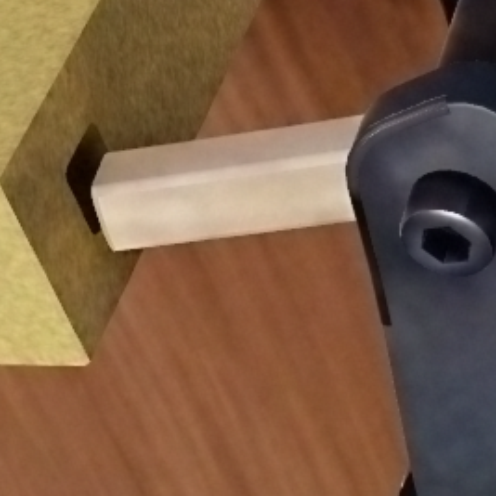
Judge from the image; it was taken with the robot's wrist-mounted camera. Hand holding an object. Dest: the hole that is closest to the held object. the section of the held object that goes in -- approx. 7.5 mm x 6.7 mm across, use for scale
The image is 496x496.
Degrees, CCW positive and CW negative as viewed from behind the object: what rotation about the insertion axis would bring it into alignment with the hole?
6.6°
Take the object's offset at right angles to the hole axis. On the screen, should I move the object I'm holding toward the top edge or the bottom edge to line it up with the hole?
top
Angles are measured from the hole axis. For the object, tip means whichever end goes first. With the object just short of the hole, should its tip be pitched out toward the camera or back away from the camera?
Back away from the camera
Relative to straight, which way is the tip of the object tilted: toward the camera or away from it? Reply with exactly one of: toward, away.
toward
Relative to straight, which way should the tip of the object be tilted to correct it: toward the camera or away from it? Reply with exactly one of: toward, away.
away
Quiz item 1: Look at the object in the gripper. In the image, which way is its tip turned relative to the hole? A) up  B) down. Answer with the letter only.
B
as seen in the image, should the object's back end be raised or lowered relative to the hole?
it should be lowered.
